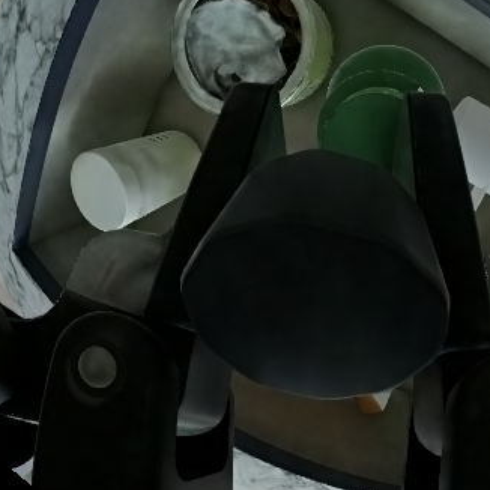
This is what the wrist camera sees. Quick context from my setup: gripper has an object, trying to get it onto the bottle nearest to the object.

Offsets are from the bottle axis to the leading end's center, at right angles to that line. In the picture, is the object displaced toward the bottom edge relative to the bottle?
Yes
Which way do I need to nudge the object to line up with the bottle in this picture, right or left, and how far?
Right, 4 mm
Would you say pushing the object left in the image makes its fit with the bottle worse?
Yes
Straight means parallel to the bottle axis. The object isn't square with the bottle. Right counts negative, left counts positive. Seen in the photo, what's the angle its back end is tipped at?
-4°
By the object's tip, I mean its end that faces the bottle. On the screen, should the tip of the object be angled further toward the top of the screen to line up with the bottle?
No
